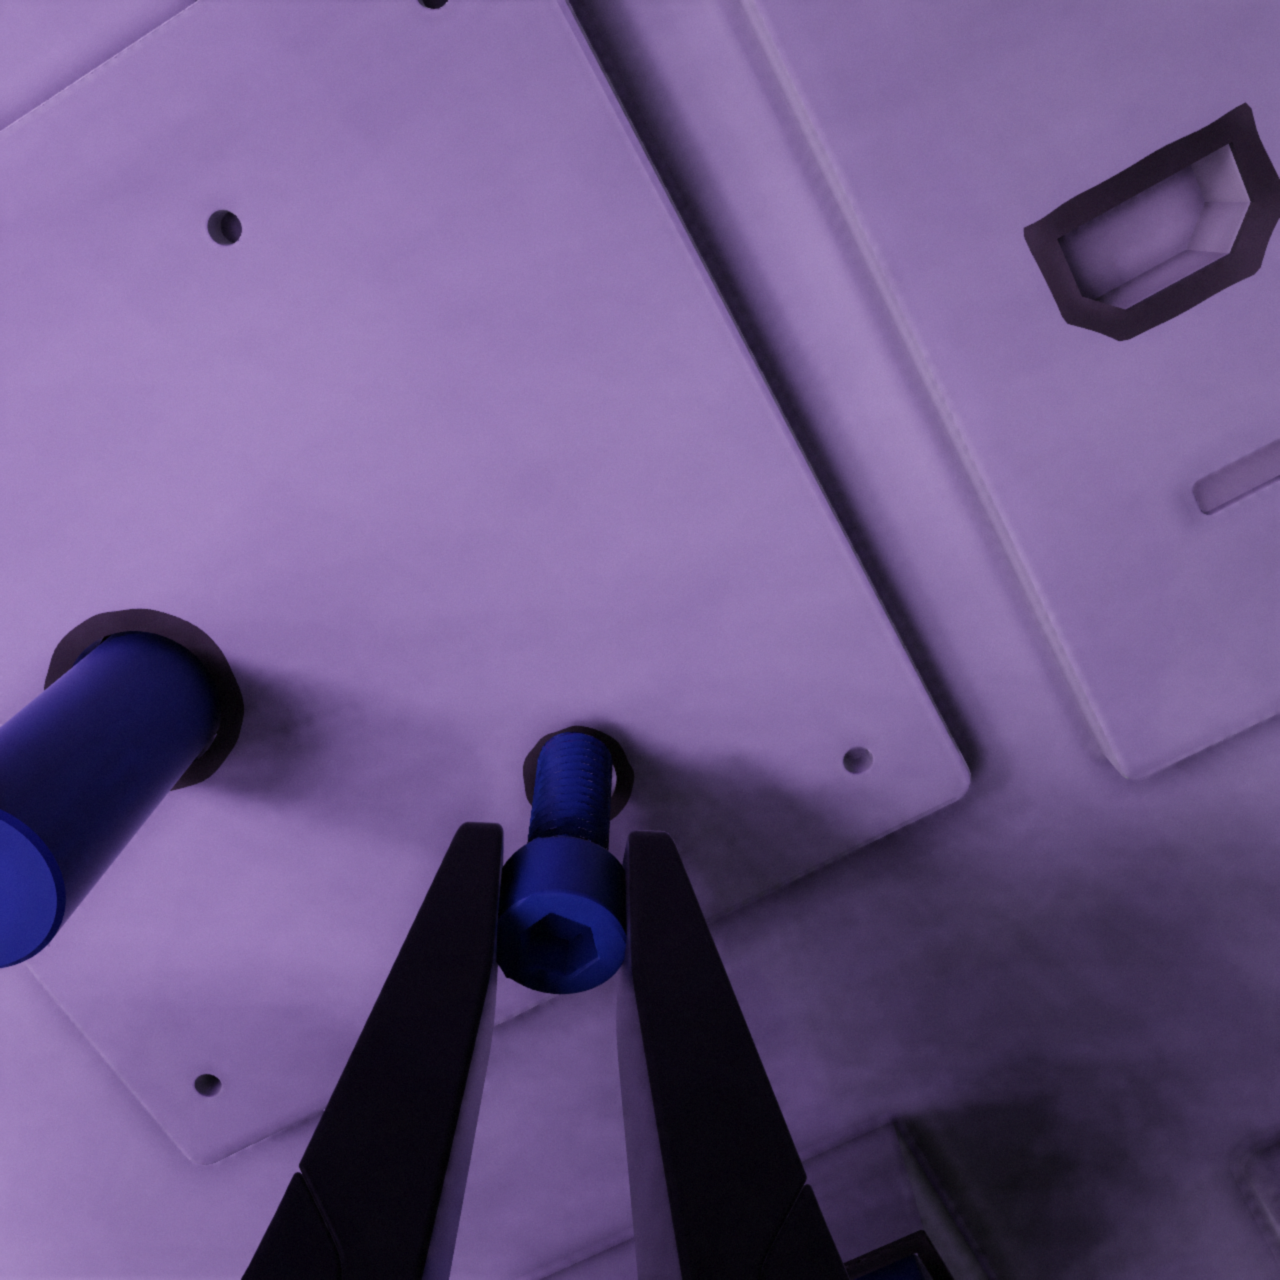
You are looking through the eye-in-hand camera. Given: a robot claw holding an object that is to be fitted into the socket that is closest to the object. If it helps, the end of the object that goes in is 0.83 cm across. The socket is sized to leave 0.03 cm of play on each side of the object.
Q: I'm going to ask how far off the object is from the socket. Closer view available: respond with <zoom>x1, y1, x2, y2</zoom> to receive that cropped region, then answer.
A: <zoom>330, 610, 750, 1030</zoom>
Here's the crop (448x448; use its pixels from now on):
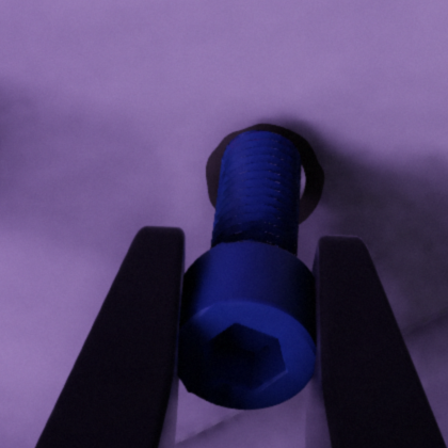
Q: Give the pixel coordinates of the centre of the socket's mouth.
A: (264, 180)
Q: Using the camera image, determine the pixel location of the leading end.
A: (261, 158)
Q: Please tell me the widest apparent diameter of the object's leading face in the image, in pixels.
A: 79 px
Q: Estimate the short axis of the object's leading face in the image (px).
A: 65 px
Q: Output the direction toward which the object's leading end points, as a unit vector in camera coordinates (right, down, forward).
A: [0.01, -0.50, 0.87]
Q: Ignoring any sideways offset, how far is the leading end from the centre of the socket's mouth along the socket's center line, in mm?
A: 4.4 mm
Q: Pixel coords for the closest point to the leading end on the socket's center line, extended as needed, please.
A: (262, 198)
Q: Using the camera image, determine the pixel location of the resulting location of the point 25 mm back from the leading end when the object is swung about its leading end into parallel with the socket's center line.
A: (249, 280)
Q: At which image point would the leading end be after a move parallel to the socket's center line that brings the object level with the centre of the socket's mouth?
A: (263, 141)
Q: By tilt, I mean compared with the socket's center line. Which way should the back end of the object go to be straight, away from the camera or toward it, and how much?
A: Toward the camera, 11 degrees.
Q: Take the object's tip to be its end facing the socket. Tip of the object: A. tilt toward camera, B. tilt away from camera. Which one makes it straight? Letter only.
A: B
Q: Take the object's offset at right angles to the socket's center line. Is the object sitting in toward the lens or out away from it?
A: in
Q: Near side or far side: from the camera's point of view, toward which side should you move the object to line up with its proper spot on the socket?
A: Far side
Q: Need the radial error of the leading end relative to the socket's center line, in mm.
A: 4.5 mm
